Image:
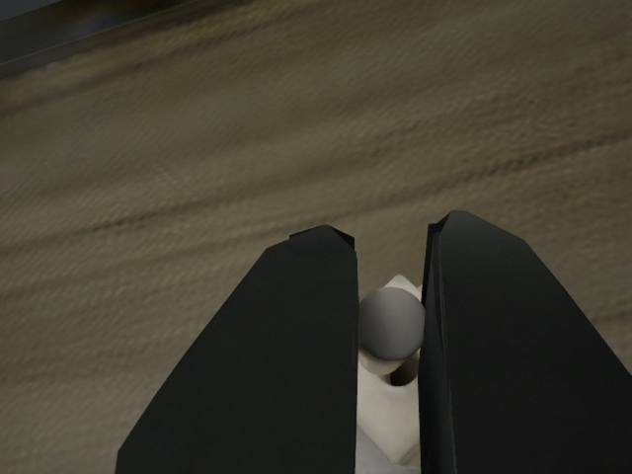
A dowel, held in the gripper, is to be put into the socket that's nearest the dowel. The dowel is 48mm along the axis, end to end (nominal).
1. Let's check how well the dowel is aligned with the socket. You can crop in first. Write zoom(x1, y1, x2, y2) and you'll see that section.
zoom(280, 240, 460, 420)
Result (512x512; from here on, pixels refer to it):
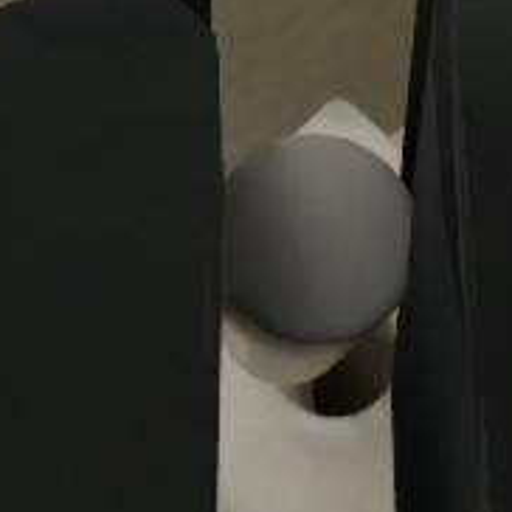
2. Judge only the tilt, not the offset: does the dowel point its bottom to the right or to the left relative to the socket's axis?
left
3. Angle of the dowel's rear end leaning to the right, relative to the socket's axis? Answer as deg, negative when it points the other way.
11.6
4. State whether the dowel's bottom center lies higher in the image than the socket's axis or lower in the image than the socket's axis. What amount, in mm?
0.9 mm higher
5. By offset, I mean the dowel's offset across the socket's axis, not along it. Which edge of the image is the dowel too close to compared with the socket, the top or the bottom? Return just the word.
top
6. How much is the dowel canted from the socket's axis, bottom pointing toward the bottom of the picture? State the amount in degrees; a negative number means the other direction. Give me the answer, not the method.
-8.4
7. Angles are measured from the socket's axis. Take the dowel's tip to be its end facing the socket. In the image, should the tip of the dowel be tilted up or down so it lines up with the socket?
down
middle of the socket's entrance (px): [332, 352]
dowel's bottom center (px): [283, 318]
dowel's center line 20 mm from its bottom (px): [293, 292]
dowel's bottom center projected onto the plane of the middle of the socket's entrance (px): [303, 341]
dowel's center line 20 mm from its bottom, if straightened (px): [223, 247]
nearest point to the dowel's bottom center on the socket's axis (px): [314, 329]
